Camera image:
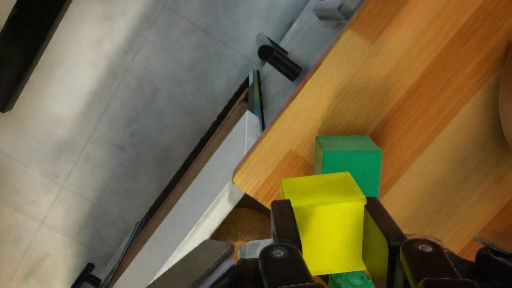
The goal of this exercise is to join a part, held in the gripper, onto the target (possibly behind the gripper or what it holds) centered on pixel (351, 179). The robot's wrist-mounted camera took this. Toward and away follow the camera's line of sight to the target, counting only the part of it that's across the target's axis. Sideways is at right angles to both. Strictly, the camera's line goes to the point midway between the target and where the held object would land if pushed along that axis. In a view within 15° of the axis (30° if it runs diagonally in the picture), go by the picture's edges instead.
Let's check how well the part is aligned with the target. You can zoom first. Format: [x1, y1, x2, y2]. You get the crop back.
[180, 18, 450, 288]
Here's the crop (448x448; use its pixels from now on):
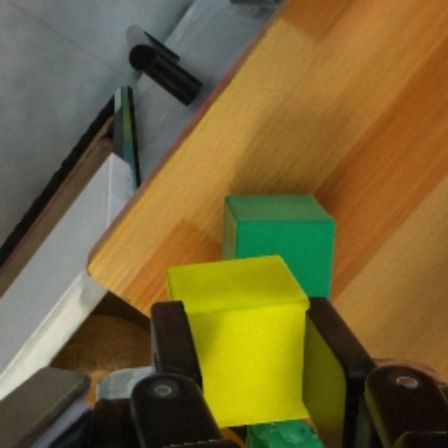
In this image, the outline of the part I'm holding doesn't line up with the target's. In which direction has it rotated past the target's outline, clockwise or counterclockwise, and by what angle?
Counterclockwise, 6°.
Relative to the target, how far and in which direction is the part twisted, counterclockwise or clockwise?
It's twisted 6° counterclockwise.
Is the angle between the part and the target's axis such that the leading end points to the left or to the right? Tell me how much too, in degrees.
1 degree left
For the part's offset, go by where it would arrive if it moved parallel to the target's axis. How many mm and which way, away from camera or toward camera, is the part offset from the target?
9 mm toward the camera.
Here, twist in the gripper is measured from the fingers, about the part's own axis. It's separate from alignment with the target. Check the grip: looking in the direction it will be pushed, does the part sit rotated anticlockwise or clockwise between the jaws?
It sits rotated anticlockwise between the jaws.
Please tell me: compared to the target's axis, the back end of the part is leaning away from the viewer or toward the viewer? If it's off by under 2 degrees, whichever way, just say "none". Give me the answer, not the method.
none
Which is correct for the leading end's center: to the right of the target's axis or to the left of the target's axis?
Left
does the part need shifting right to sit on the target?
yes
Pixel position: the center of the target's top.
[284, 267]
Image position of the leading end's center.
[226, 313]
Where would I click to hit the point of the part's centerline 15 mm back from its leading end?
[236, 339]
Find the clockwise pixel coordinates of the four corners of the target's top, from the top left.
[238, 221], [336, 221], [329, 311], [234, 312]
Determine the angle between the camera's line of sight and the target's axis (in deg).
24
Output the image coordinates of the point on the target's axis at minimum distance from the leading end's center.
[311, 312]
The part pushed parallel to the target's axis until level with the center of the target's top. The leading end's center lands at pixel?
[211, 267]
